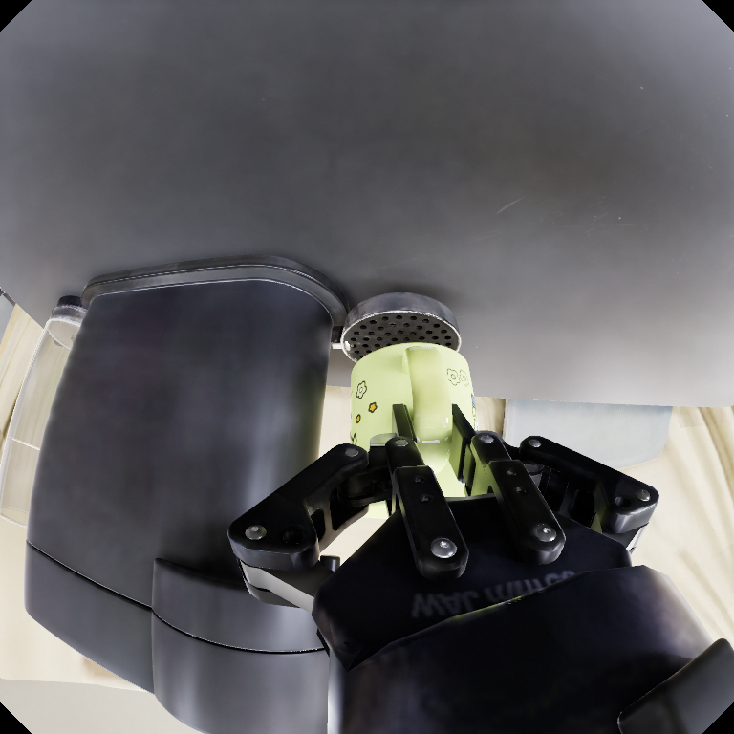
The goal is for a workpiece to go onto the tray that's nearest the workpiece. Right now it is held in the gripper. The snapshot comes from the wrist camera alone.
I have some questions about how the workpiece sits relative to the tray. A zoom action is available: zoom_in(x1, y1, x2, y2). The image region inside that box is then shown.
zoom_in(270, 250, 510, 490)
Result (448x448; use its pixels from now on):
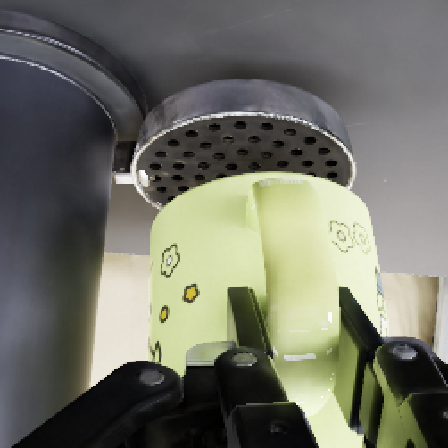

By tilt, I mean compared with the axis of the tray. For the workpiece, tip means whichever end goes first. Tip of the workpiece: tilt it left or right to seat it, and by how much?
Right by 4°

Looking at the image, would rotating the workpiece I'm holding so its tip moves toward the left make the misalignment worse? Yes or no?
Yes

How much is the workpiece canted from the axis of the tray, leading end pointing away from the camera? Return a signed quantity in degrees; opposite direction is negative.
4

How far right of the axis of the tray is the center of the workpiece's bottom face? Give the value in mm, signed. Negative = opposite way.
10

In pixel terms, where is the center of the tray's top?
(234, 179)

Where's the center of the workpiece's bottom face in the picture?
(260, 232)

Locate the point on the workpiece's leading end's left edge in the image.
(151, 237)

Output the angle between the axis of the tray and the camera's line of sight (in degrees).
60

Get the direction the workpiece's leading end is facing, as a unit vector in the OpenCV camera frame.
[0.00, -0.86, 0.51]

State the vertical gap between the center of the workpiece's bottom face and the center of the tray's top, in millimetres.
23

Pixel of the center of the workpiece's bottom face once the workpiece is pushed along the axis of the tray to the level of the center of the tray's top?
(260, 178)
